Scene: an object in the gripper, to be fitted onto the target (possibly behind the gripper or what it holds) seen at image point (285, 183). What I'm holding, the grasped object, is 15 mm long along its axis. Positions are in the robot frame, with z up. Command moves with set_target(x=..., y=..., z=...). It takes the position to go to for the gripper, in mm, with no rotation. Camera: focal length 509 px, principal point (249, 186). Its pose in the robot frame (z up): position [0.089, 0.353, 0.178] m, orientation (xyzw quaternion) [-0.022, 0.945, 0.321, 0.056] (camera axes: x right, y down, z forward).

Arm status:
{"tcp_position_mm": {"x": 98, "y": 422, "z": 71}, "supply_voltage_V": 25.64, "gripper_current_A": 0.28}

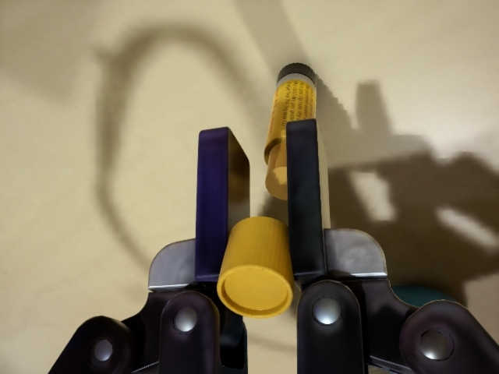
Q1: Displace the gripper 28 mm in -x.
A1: set_target(x=70, y=422, z=71)
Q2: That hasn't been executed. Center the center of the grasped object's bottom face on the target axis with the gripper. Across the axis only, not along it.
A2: set_target(x=95, y=429, z=71)
